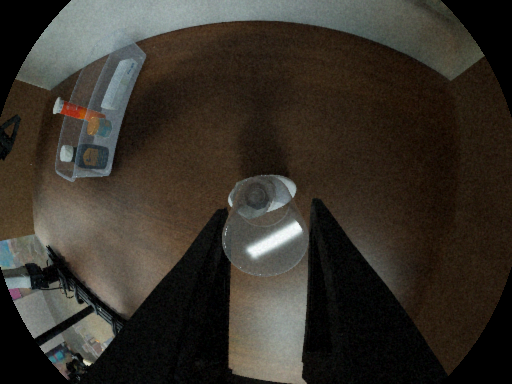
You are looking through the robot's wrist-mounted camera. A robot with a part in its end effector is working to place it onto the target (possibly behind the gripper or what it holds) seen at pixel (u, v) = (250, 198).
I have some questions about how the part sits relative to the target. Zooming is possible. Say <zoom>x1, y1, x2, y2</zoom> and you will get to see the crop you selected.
<zoom>180, 130, 320, 270</zoom>
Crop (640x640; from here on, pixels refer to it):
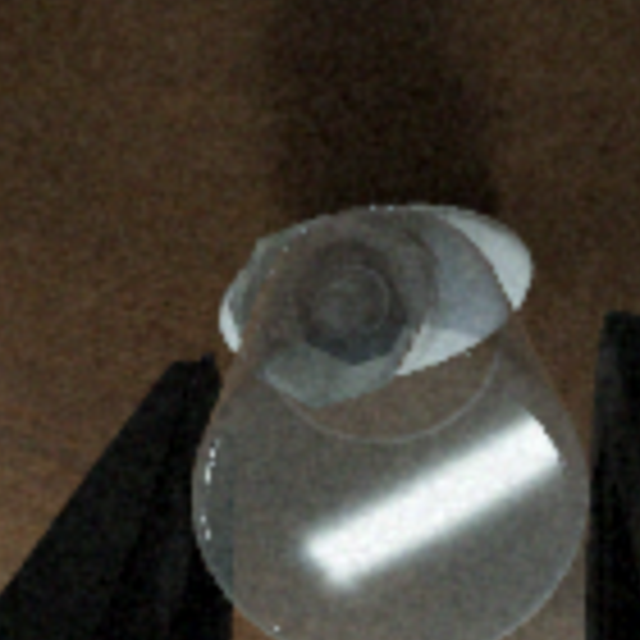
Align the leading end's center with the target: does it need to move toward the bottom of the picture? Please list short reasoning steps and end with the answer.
Leading end at (381, 329), target at (321, 312)
Gap along the axis ≈ 6.5 mm
Pushed straight on, it lands at (387, 325)
Its miss has a component of 12.4 px toward the bottom of the picture
Scale that way ≈ 7.52 px/mm
Offset = 12.4 / 7.52 = 1.6 mm
=> no
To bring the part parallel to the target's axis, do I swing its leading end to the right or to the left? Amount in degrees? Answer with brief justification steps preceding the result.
Leading end at (381, 329)
30 mm back along its center line: (386, 430)
If it were straight, that would be at (342, 359)
The difference has a component of 42.9 px to the right
At about 11.05 px/mm, that's 42.9 / 11.05 = 3.9 mm
Its tail end leans asin(3.9 / 30) = 7° that way, so its leading end points to the left
=> 7° right
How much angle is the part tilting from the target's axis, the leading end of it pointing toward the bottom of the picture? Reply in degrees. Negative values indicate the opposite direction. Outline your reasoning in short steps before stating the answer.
Leading end at (381, 329)
30 mm back along its center line: (386, 430)
If it were straight, that would be at (342, 359)
The difference has a component of 72.4 px toward the bottom of the picture
At about 10.97 px/mm, that's 72.4 / 10.97 = 6.6 mm
Its tail end leans asin(6.6 / 30) = 13° that way, so its leading end points toward the top of the picture
=> -13
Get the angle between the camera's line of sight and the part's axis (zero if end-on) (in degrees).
18
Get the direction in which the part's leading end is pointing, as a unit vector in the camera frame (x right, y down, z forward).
[0.02, -0.25, 0.97]
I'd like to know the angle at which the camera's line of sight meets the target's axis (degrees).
11
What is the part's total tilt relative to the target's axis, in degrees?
15
